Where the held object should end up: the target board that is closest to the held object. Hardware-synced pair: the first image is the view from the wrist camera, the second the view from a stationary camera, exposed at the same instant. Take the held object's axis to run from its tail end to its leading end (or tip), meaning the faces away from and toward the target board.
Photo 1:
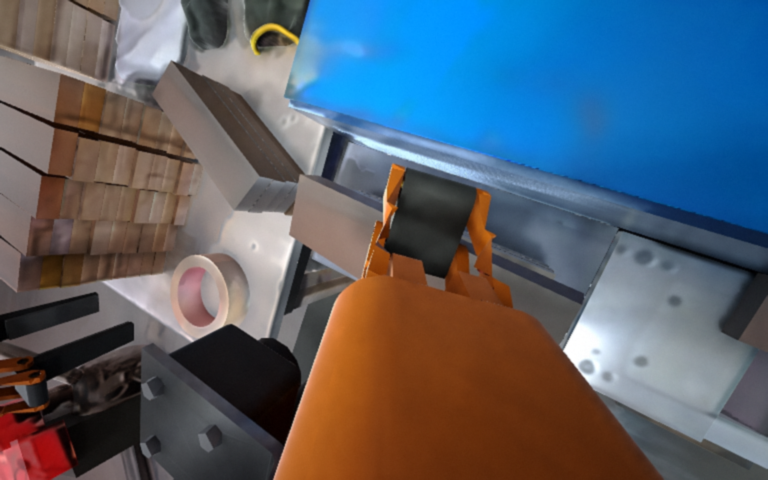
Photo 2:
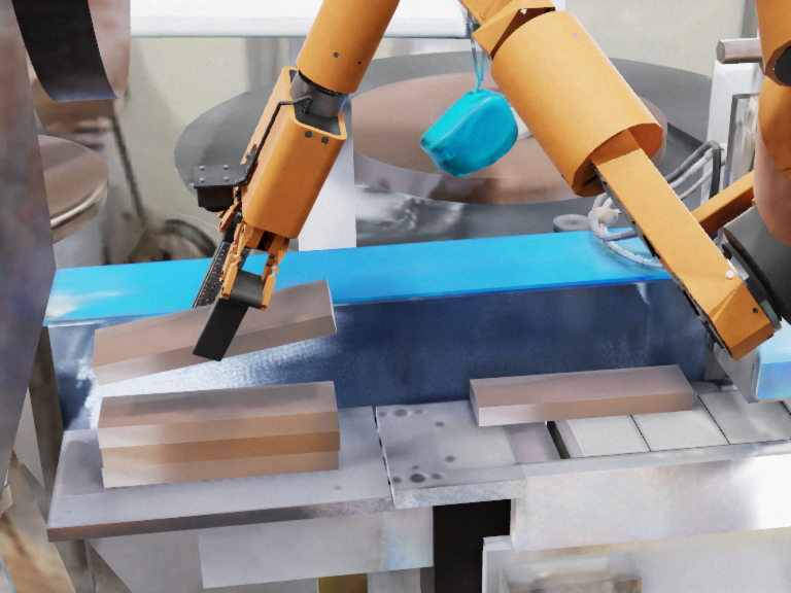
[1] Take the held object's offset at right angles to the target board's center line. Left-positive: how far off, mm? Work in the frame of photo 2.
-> -3.3 mm

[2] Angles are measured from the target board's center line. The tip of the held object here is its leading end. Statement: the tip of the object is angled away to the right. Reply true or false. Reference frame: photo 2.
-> true

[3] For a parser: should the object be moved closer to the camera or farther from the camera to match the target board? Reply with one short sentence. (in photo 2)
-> It should be moved closer to the camera.

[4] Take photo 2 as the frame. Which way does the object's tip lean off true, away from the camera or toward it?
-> Away
